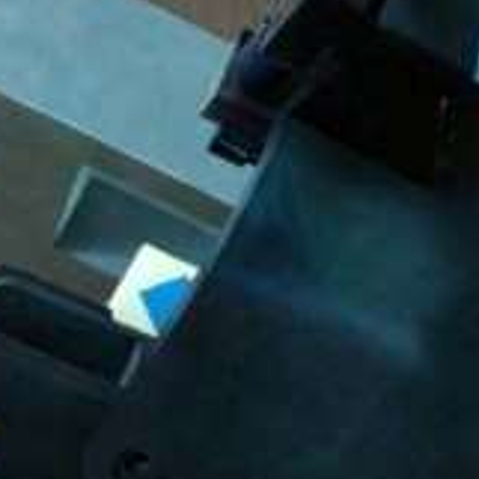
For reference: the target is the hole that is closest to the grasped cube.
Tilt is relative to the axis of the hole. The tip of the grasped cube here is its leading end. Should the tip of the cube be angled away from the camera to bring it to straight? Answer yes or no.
yes
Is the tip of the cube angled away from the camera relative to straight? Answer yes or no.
no
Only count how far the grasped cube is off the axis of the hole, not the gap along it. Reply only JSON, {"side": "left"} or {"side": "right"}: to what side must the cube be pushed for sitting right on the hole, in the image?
{"side": "left"}
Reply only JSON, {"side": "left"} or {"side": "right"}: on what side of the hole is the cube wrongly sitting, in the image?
{"side": "right"}
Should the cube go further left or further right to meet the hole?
left
